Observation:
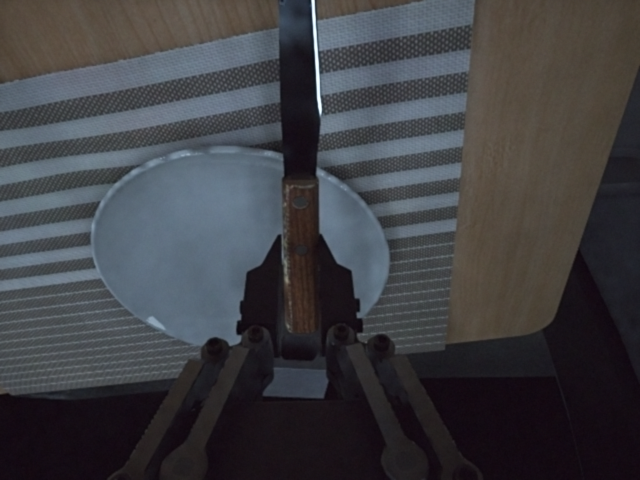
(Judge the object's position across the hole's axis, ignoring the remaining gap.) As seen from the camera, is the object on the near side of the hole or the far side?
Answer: near
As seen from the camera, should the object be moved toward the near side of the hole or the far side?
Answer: far
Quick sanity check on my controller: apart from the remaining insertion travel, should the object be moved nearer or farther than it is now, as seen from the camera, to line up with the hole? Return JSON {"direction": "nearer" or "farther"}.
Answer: {"direction": "farther"}
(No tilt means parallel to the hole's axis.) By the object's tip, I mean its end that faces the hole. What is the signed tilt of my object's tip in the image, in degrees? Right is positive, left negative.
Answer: 7°
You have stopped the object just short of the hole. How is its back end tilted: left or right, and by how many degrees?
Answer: Left, 7°
